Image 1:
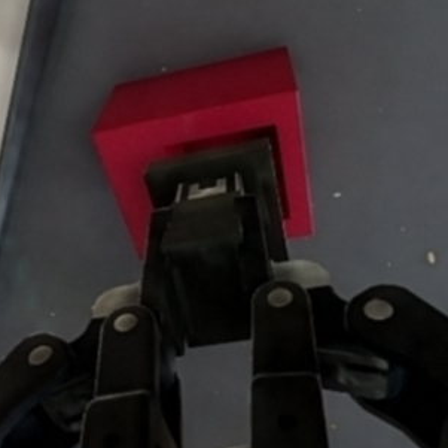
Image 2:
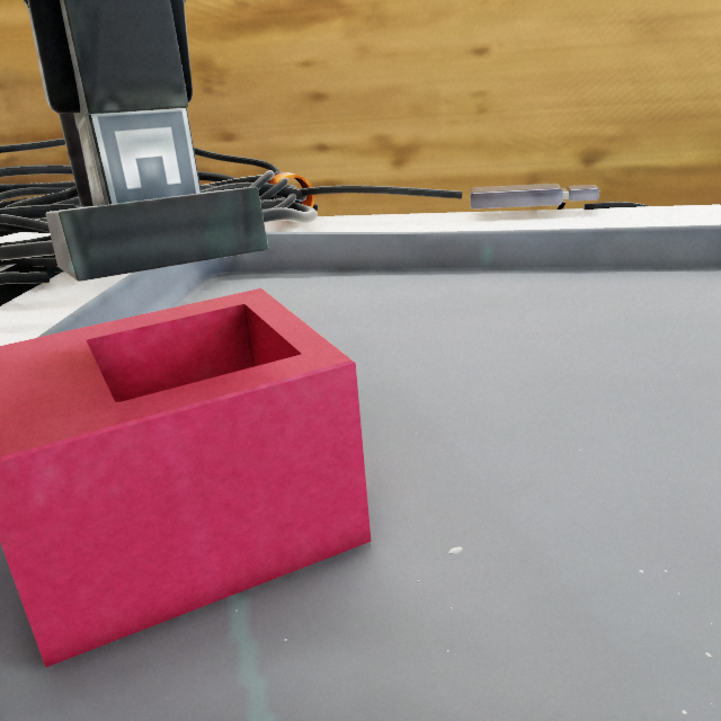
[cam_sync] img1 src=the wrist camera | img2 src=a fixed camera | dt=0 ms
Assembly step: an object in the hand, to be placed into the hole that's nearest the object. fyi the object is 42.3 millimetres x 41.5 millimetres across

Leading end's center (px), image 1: (219, 203)
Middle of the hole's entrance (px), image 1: (229, 184)
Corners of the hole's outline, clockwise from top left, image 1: (163, 146), (276, 123), (290, 218), (189, 234)
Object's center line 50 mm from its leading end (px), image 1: (215, 275)
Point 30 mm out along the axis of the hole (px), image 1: (228, 227)
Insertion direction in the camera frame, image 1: [0.08, -0.63, 0.77]
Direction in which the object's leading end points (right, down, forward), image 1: [0.08, -0.49, 0.87]
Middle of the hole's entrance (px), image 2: (188, 346)
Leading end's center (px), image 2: (157, 260)
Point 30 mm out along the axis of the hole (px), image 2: (164, 225)
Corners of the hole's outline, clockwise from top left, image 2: (86, 339), (245, 303), (302, 354), (110, 404)
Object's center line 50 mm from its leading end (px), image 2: (113, 32)
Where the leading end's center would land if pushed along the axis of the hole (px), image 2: (174, 342)
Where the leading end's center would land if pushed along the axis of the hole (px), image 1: (221, 174)

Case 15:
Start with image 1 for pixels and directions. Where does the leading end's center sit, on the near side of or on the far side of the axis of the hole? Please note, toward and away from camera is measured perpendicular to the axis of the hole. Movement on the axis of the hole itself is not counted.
Near side

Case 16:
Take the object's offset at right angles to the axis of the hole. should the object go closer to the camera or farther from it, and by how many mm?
farther from the camera, 4.2 mm

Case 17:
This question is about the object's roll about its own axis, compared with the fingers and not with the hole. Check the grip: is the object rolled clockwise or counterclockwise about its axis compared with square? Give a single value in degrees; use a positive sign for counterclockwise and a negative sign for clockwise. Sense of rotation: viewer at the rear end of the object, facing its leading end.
+1

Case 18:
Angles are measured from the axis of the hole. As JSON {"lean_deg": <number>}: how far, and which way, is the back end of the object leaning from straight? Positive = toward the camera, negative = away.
{"lean_deg": 10}

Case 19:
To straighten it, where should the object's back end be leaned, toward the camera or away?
It should be leaned away from the camera.
